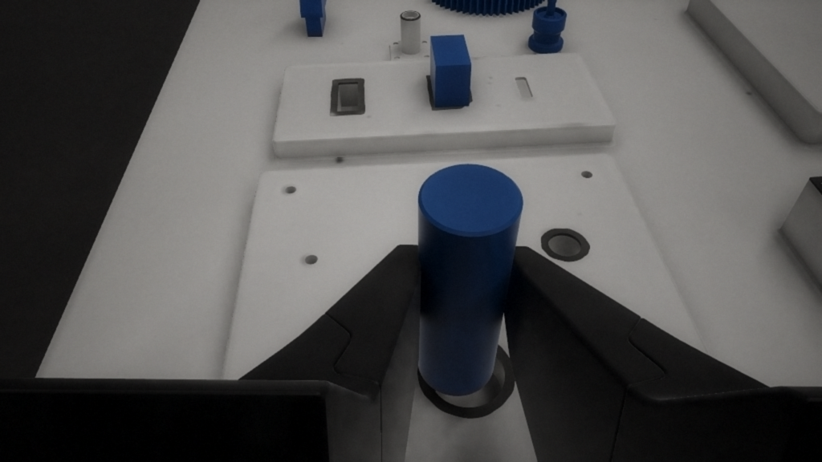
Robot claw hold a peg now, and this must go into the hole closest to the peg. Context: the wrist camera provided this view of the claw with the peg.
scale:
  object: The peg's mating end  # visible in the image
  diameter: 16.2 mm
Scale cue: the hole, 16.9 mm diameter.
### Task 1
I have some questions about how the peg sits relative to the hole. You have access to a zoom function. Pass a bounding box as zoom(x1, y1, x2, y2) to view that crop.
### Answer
zoom(270, 92, 640, 462)
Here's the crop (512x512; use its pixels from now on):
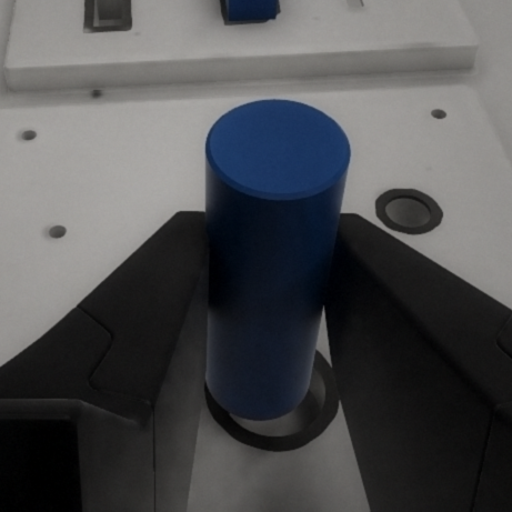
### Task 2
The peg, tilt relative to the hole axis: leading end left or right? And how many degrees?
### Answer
Left, 1°
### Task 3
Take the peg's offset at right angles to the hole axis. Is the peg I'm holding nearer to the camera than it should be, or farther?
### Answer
It's nearer than it should be.
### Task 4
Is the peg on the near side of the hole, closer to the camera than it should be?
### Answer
Yes
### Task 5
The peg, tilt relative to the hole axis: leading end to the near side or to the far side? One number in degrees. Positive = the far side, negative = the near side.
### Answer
2
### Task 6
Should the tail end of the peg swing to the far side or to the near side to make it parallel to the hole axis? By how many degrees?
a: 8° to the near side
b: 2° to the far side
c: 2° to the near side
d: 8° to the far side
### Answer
b
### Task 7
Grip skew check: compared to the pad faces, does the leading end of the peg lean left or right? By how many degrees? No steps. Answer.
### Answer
Right, 1°
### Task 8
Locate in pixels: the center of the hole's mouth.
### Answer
[272, 388]
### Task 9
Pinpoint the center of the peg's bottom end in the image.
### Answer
[257, 374]
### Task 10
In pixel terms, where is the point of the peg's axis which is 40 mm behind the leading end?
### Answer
[271, 201]
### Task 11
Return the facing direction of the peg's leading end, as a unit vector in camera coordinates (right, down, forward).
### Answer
[0.01, 0.68, 0.73]
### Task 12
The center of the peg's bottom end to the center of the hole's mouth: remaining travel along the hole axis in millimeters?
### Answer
7.1 mm
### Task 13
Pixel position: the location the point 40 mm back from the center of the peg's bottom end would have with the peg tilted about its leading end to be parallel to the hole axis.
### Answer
[268, 190]
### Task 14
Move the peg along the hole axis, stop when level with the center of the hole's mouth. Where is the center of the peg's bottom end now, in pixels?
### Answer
[255, 398]
